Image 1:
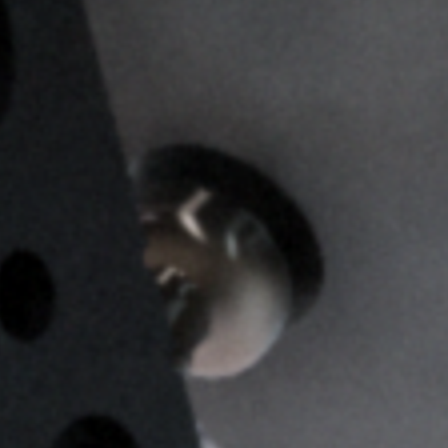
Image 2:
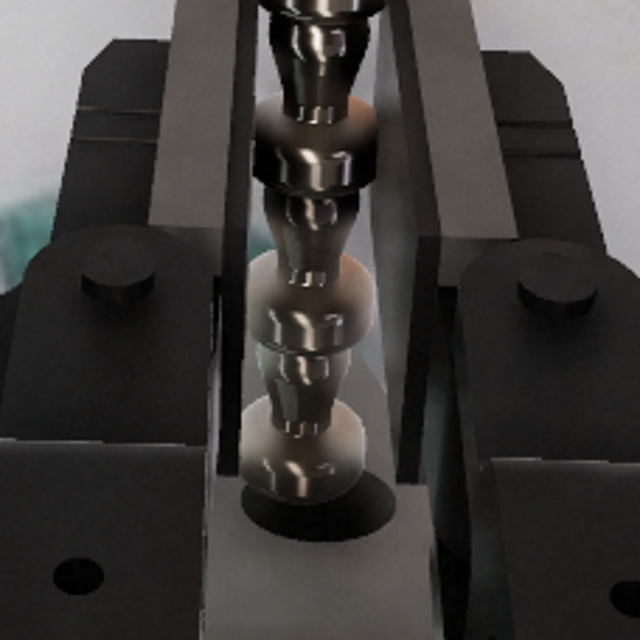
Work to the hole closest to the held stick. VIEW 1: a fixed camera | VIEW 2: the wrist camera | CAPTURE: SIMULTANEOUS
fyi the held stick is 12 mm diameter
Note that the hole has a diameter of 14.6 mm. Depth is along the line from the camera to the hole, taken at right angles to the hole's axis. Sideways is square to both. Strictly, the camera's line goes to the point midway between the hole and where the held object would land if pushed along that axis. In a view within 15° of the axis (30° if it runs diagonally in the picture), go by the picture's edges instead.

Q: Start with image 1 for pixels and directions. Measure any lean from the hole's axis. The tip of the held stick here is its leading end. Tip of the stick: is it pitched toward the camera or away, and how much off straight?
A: Away, 4°
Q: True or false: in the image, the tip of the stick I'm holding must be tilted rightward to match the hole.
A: False
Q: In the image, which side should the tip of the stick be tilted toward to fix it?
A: Left
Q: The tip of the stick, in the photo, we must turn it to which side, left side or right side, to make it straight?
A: left
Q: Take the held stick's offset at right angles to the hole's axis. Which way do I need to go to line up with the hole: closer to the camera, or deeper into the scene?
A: Deeper into the scene.
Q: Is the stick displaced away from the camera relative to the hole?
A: No
